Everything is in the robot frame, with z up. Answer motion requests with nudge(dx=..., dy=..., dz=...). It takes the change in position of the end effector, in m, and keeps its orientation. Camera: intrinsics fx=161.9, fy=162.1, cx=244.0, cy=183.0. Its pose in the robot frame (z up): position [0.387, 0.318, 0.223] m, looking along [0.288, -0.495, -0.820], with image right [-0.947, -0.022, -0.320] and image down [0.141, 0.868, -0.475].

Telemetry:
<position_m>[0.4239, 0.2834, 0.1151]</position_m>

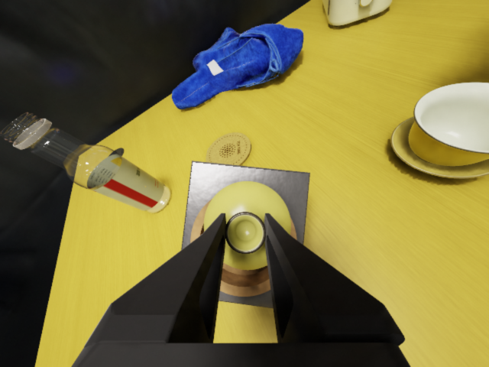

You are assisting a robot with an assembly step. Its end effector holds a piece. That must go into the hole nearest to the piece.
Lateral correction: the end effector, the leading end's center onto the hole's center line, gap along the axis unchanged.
nudge(dx=0.0053, dy=0.0140, dz=-0.0060)
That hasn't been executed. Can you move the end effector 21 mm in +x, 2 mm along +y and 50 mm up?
nudge(dx=0.0210, dy=0.0020, dz=0.0500)
